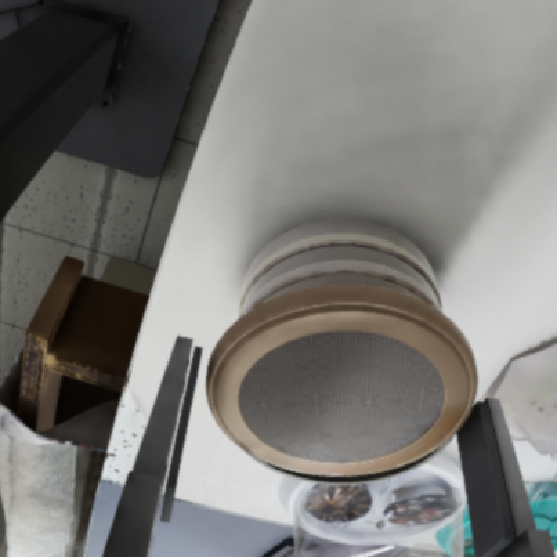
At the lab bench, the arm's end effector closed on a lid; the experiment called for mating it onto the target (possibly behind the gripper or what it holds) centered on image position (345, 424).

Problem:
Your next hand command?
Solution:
Shift the lid 0.6 mm to the right and 16.1 mm further from the camera. Then slide it straight on.
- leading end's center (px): (341, 390)
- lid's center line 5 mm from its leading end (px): (342, 404)
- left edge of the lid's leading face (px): (208, 394)
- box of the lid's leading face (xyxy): [206, 283, 475, 464]
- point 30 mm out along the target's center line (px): (347, 517)
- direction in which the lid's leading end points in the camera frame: [0.05, -0.71, 0.70]
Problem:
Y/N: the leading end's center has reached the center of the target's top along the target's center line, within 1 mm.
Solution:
yes
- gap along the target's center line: 0.9 mm
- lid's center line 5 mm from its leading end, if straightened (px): (342, 405)
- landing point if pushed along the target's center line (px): (341, 387)
